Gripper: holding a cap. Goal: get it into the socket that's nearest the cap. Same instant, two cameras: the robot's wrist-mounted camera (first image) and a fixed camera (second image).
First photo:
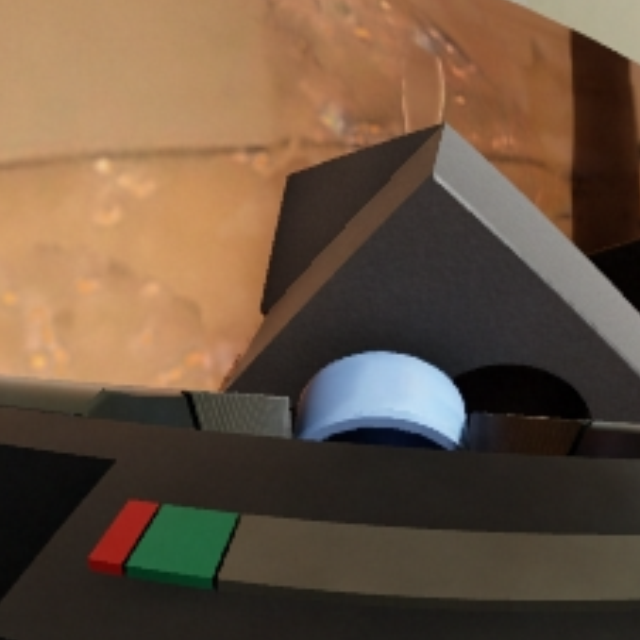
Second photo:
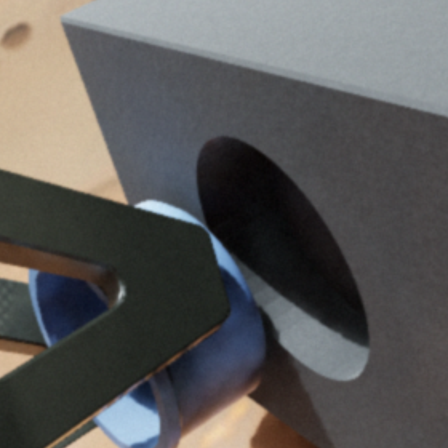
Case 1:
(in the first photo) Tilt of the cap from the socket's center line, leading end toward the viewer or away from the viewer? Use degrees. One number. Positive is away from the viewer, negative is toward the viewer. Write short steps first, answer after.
Leading end at [381, 414]
10 mm back along its center line: [379, 450]
If it were straight, that would be at [373, 449]
The difference has a component of 0.9 px away from the viewer
At about 4.03 px/mm, that's 0.9 / 4.03 = 0.2 mm
Its tail end leans asin(0.2 / 10) = 1° that way, so its leading end points toward the viewer
Answer: -1
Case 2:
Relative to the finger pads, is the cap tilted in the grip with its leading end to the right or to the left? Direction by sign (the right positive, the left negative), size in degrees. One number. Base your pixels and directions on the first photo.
-1
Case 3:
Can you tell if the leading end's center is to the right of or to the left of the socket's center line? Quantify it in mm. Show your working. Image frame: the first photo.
Leading end at [381, 414], socket at [505, 437]
Gap along the axis ≈ 2.4 mm
Pushed straight in, it lands at [383, 406]
Its miss has a component of 125.3 px to the left
Scale that way ≈ 5.08 px/mm
Offset = 125.3 / 5.08 = 24.7 mm
Answer: 24.7 mm left
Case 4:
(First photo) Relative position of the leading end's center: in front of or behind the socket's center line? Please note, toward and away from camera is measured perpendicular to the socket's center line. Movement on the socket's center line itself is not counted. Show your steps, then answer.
The first photo: leading end at [381, 414], socket at [505, 437]
The second photo: leading end at [201, 292], socket at [276, 259]
Let g be the gap along the axis, d the offset away from the first photo's camera, and s the offset to the right in the first photo
s ≈ -24.6 mm
In the first photo it looks -4.6 mm out along the axis: 0.66 g + 0.74 d + 0.11 s = -4.6
In the second photo it looks 12.1 mm out along the axis: 0.92 g - 0.05 d - 0.39 s = 12.1
Solving: g = 2.5 mm, d = -4.8 mm
Answer: in front
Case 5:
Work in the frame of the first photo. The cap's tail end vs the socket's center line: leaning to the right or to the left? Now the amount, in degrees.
7 degrees right
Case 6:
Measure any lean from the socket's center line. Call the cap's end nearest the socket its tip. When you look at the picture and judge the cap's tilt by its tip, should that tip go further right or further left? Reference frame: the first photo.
The tip should go further right.
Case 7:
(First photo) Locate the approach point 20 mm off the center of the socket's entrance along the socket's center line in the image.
[505, 512]
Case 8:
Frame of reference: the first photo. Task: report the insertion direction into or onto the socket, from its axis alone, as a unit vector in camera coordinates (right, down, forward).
[0.14, -0.57, 0.81]
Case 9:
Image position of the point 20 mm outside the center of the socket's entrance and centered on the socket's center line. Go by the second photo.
[148, 335]
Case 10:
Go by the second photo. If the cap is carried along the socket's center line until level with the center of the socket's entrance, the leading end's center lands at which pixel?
[214, 284]
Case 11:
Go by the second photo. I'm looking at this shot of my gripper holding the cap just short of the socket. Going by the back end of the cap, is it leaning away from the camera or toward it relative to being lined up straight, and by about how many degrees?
Toward the camera, 7°
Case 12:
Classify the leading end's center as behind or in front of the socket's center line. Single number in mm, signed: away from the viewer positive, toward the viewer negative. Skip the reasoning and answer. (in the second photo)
25.0
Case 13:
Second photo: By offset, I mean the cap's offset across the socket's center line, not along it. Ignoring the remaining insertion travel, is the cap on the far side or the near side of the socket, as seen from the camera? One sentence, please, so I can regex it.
It is on the far side.
